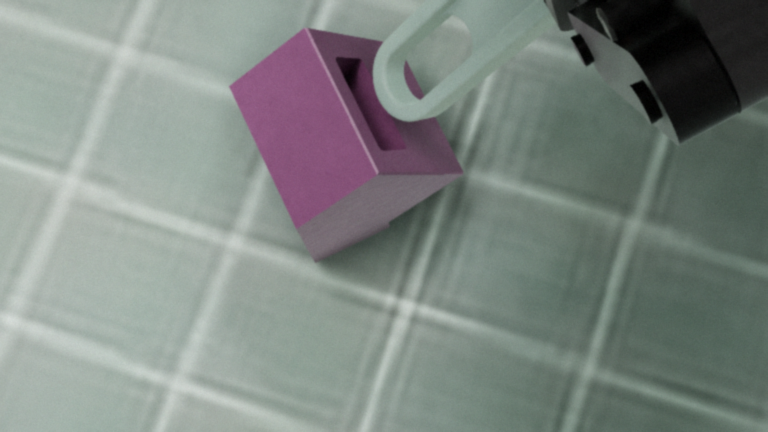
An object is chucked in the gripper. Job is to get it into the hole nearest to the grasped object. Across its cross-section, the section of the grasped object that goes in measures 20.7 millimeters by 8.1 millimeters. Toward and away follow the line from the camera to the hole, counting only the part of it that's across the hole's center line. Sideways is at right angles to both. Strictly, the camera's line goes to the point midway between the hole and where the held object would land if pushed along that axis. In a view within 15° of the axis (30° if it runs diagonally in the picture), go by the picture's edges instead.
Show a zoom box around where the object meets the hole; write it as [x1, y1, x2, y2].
[290, 0, 550, 260]
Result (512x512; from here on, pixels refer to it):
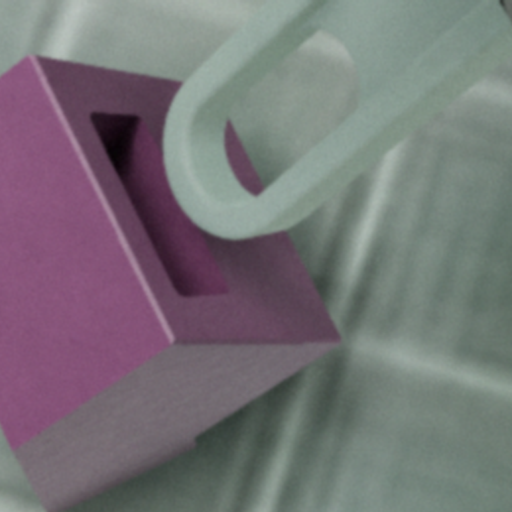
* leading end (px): (191, 193)
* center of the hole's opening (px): (159, 203)
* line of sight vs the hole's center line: 65°
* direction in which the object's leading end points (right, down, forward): [-0.62, 0.48, 0.63]
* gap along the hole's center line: 2.4 mm
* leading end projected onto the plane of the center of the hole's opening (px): (176, 204)

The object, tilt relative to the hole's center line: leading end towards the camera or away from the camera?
away

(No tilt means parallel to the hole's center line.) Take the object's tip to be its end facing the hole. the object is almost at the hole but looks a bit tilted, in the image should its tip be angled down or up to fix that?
its tip should be angled up.

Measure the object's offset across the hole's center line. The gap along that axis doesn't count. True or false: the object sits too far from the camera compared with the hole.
True
